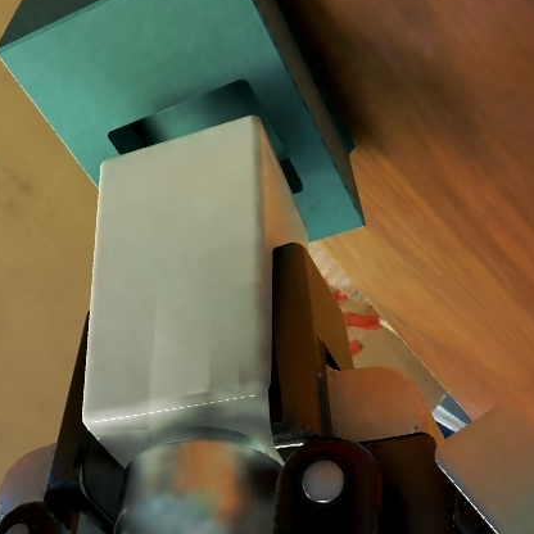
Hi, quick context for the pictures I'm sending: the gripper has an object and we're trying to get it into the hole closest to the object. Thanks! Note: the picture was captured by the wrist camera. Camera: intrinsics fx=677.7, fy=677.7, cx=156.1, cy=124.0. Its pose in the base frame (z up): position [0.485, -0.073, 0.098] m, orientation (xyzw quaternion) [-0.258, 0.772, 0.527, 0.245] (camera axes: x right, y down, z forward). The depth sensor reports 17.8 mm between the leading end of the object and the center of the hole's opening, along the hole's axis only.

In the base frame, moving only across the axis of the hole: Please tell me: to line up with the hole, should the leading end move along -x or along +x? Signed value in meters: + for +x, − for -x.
-0.0025
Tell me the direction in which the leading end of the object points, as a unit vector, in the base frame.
[0.44, 0.55, -0.71]
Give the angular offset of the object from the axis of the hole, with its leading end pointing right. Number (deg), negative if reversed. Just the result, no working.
-1
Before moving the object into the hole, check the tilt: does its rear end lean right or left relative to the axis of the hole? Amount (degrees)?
Right, 1°
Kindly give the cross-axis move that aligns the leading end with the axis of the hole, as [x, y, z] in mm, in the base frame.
[-2.5, 4.2, 1.9]
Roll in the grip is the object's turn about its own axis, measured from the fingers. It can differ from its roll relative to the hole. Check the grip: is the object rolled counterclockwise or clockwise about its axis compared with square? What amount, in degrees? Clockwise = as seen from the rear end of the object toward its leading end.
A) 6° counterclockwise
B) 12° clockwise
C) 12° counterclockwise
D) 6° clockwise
D
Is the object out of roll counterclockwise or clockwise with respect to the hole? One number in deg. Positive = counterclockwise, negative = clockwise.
-5
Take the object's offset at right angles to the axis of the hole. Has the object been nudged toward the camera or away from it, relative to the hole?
Toward it
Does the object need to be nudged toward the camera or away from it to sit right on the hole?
Away from it
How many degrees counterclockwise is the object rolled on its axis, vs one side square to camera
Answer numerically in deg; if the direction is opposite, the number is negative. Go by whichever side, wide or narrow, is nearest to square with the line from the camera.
21
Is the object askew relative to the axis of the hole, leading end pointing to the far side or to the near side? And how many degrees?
Near side, 1°
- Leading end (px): (206,194)
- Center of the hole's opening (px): (207,162)
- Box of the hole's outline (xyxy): [105, 76, 306, 233]
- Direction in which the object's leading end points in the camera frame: [0.06, -0.60, 0.80]
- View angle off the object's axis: 43°
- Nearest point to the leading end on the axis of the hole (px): (206,212)
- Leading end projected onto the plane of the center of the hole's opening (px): (207,145)
